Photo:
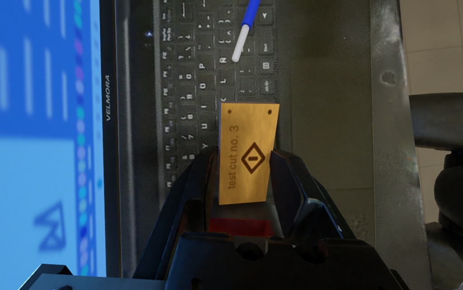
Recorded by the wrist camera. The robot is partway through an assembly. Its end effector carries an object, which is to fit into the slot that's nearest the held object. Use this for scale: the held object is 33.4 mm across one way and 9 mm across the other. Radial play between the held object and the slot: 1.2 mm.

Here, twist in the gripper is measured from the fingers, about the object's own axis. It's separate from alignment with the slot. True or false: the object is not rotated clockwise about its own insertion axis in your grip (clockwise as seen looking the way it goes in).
True
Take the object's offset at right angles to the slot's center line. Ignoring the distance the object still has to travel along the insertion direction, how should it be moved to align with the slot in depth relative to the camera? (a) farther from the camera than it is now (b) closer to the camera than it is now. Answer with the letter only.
b
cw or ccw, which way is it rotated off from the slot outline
ccw
